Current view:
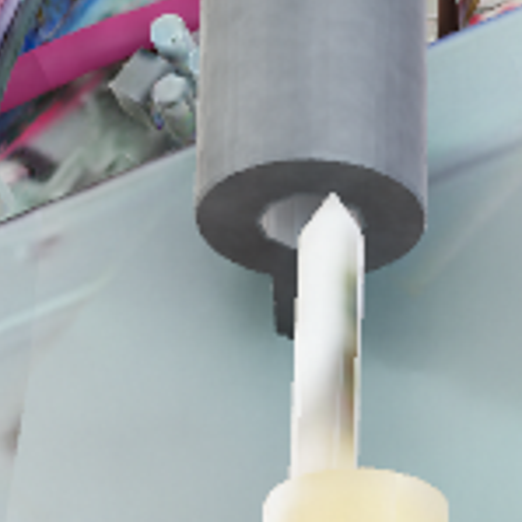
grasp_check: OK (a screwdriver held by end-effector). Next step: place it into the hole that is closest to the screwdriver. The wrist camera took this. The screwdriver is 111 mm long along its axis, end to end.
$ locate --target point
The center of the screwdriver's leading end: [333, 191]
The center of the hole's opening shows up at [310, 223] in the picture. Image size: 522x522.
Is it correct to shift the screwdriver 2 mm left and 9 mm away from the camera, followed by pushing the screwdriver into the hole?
No. Swing the screwdriver's back end 6° away from the camera, pivoting on its leading end. Then make that move, and push it straight in.

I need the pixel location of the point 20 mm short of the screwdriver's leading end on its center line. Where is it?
[327, 389]

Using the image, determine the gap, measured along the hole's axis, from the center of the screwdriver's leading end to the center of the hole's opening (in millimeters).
2

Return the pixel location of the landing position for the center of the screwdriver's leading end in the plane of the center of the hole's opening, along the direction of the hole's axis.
[333, 169]
